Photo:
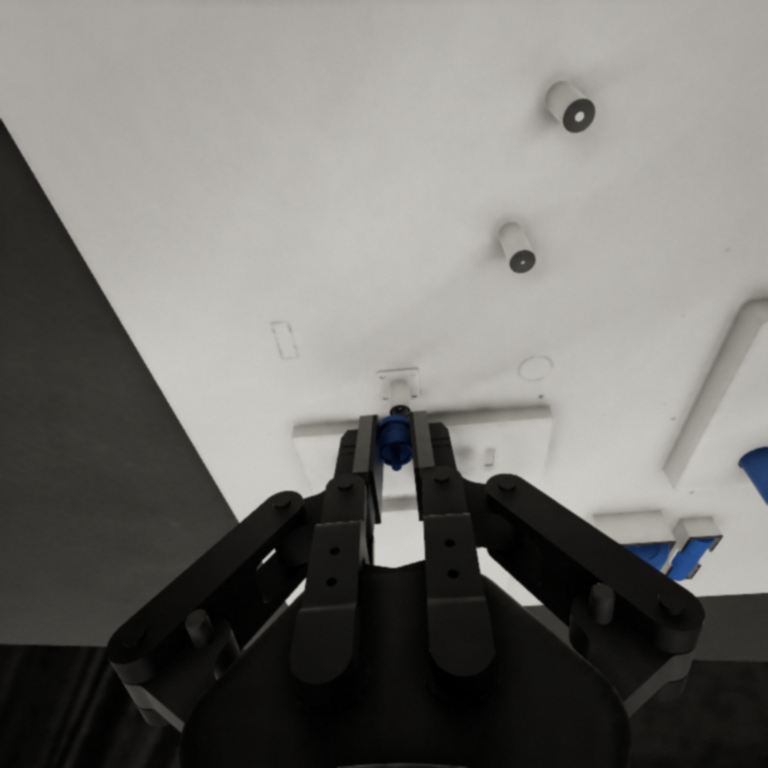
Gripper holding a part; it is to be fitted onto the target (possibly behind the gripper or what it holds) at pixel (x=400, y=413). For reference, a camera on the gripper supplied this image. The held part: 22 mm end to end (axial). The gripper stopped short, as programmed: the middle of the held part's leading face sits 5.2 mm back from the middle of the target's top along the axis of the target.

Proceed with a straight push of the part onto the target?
No. Swing the part's rear end 9° away from the camera, pivoting on its leading end. Shift the part 2.2 mm right and 3.0 mm toward the camera. Then push it straight on.
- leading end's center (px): [395, 428]
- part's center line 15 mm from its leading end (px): [396, 454]
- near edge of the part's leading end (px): [394, 413]
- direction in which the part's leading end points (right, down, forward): [-0.01, -0.57, 0.82]
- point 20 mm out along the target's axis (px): [402, 452]
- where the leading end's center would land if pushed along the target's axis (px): [395, 418]
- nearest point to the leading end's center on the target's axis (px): [400, 422]
